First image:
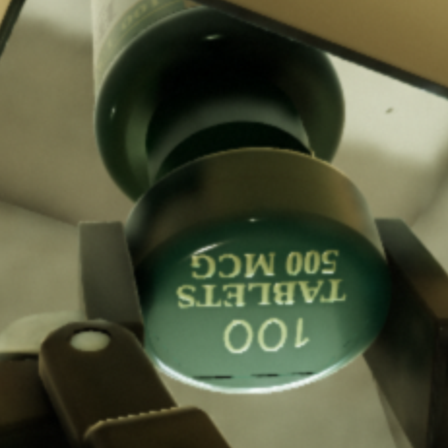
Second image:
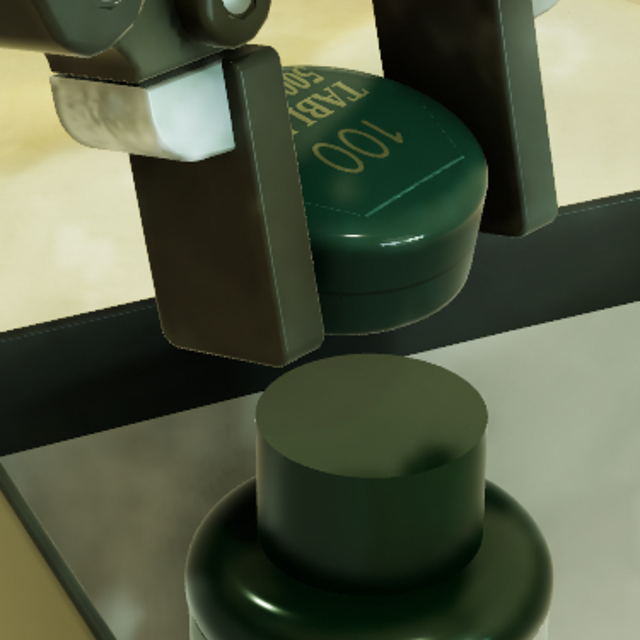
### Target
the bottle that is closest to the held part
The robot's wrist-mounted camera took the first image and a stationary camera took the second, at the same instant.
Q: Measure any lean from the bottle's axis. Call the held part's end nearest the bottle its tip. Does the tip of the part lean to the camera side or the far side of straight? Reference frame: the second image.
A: It leans to the far side, by 7°.

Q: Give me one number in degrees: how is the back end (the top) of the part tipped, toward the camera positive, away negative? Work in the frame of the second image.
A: +7°

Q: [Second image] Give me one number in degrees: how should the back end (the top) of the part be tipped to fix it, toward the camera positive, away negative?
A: -7°

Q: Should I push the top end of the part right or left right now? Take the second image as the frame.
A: Left

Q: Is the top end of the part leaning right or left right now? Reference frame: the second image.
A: Right

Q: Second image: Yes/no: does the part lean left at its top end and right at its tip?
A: no

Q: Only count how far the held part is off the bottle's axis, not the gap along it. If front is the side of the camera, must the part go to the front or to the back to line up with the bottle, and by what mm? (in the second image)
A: To the front, 3.5 mm.

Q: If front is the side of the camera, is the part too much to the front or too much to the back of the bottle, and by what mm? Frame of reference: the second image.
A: Too much to the back, 3.5 mm.

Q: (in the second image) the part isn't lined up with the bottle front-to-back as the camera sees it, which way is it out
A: back, away from the camera

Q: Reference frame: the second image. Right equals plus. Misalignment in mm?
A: -7.0 mm

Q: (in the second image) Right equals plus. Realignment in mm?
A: 7.0 mm
